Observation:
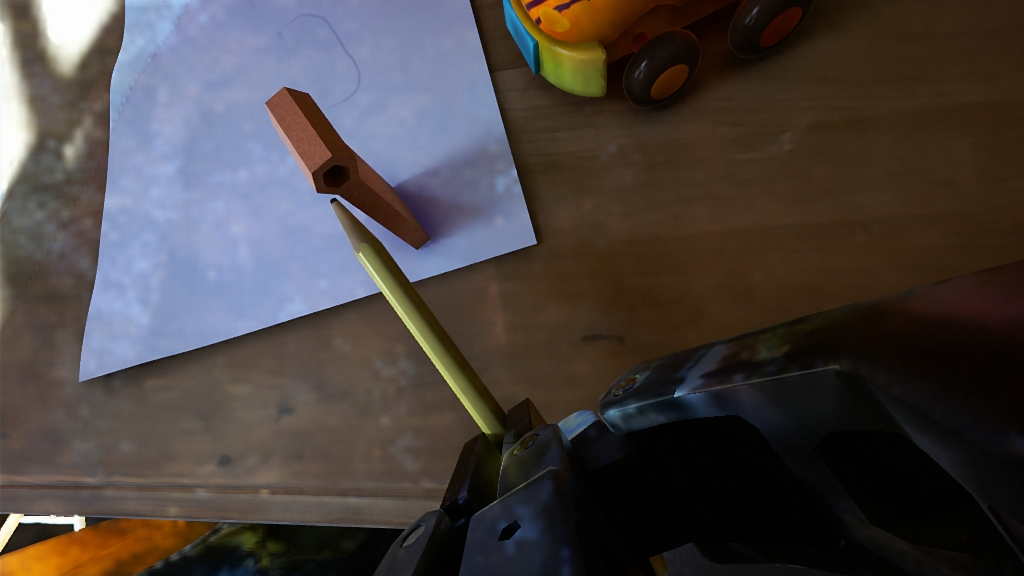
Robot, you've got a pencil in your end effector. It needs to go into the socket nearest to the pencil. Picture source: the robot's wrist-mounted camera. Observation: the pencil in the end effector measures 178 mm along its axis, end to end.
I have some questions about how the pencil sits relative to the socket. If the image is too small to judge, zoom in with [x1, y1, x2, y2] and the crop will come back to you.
[250, 130, 400, 280]
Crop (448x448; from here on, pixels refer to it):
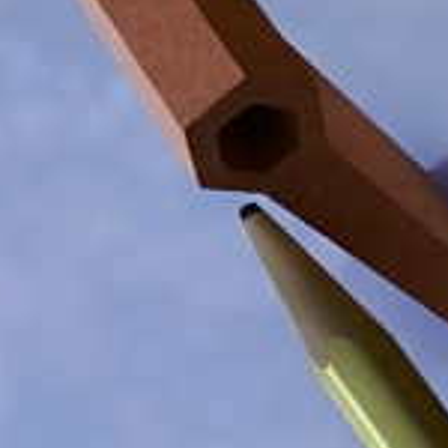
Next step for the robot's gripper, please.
Swing the pencil's back end 2 degrees to the left and 19 degrees toward the viewer, pivoting on its leading end. Move the pencil 4 mm to the right and 4 mm away from the viewer. Then push it straight in.
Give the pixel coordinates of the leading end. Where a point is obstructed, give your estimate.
[245, 204]
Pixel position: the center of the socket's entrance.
[259, 139]
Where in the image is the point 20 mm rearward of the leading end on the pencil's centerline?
[374, 383]
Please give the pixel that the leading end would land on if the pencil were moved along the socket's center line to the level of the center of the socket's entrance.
[200, 137]
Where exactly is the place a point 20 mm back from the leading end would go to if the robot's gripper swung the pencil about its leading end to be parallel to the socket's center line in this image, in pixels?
[347, 360]
